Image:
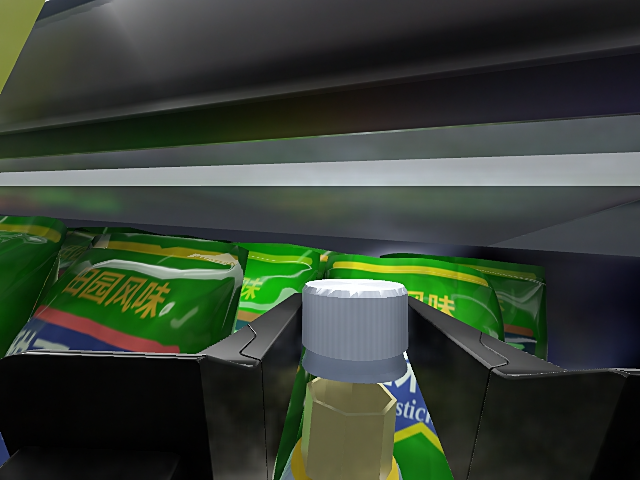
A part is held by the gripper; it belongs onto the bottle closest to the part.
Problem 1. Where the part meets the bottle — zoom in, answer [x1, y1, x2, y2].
[270, 280, 470, 480]
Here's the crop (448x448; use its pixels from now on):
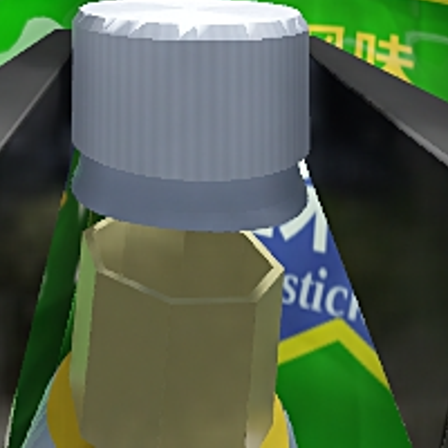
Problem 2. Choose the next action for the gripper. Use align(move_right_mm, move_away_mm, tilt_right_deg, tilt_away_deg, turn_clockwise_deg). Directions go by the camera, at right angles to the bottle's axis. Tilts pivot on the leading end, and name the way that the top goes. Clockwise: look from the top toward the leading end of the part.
align(-0.2, -0.4, 5, 2, 0)
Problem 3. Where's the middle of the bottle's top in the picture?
[180, 249]
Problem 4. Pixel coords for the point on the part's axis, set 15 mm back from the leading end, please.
[187, 80]
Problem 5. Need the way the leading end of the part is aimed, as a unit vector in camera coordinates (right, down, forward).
[-0.01, 1.00, -0.04]
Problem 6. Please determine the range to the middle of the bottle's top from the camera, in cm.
11.1 cm
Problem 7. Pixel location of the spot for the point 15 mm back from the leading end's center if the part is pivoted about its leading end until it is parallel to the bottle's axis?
[195, 80]
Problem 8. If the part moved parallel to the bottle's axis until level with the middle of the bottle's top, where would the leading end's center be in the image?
[181, 248]
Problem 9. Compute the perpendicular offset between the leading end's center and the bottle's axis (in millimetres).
0 mm
